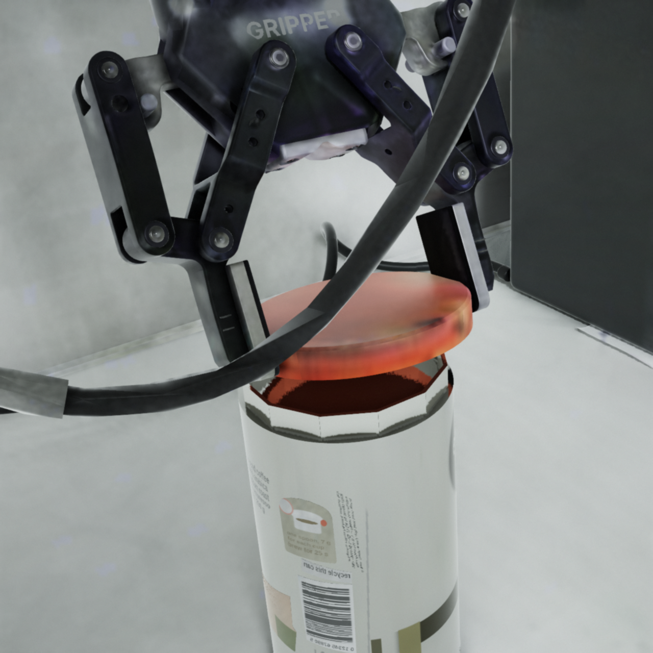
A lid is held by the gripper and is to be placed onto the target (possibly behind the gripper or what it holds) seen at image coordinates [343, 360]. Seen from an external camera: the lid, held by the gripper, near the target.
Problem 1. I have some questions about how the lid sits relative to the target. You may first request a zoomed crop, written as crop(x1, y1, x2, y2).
crop(200, 160, 580, 540)
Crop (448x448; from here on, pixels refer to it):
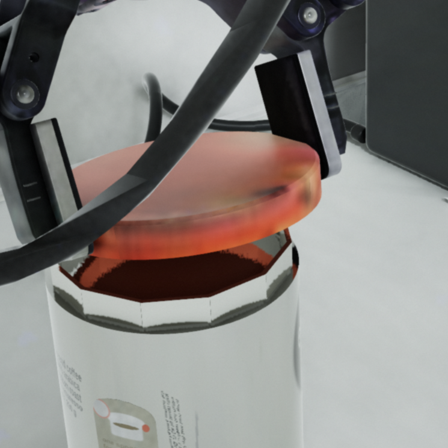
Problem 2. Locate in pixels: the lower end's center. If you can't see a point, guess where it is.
(187, 207)
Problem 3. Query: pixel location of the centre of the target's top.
(169, 235)
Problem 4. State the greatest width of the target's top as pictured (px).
241 px
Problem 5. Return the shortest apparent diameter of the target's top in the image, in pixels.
119 px
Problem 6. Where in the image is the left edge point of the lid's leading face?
(54, 227)
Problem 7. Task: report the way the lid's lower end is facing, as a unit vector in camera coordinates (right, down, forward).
[0.16, 0.94, 0.31]
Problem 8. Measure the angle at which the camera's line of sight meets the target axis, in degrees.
60 degrees
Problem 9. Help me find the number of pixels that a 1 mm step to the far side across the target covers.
1.7
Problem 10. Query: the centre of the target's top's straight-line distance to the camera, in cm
34.2 cm
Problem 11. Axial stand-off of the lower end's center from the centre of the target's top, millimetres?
7 mm
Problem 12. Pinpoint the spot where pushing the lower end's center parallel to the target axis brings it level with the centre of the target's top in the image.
(188, 229)
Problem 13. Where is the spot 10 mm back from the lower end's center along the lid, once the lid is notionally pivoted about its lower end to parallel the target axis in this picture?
(184, 175)
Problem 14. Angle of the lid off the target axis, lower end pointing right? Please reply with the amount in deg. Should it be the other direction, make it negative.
+4
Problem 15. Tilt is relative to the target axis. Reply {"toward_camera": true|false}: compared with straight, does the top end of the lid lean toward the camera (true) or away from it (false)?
{"toward_camera": false}
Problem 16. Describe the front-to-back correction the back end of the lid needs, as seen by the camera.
Leaning toward the camera
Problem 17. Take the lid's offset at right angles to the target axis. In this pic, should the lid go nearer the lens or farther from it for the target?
Nearer
